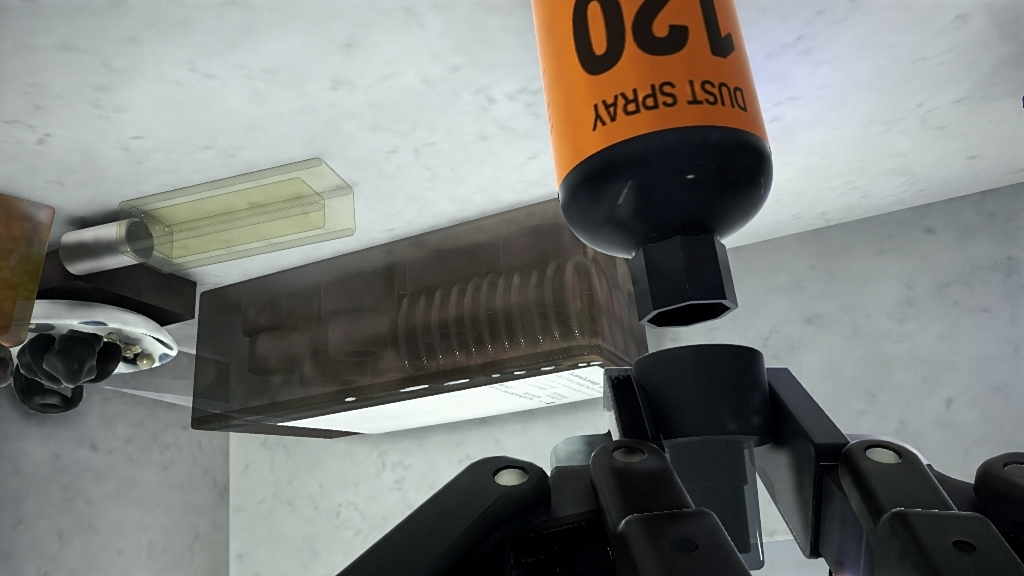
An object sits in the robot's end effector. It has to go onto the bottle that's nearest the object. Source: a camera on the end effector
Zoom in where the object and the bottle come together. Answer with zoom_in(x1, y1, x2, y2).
zoom_in(540, 200, 880, 540)
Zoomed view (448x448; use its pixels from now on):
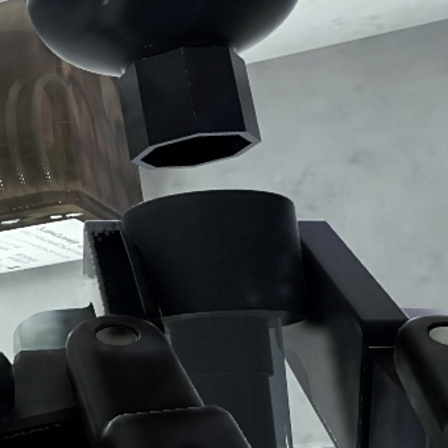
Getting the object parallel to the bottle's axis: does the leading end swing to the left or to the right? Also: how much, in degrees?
4.6° left
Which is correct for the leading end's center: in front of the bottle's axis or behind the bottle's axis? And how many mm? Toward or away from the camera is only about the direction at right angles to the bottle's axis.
4.6 mm in front
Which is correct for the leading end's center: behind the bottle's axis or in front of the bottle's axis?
in front
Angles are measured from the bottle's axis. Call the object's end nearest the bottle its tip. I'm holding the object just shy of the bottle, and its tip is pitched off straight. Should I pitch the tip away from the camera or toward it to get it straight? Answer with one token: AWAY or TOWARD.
TOWARD
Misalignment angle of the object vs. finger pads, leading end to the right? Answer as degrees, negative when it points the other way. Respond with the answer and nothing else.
-0.8
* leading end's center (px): (206, 210)
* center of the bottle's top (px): (194, 151)
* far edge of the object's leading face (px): (209, 229)
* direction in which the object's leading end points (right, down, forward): [-0.02, -0.94, 0.34]
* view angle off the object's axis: 76.3°
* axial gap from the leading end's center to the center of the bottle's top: 10.7 mm
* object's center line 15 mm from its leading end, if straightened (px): (225, 308)
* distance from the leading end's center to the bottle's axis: 4.6 mm
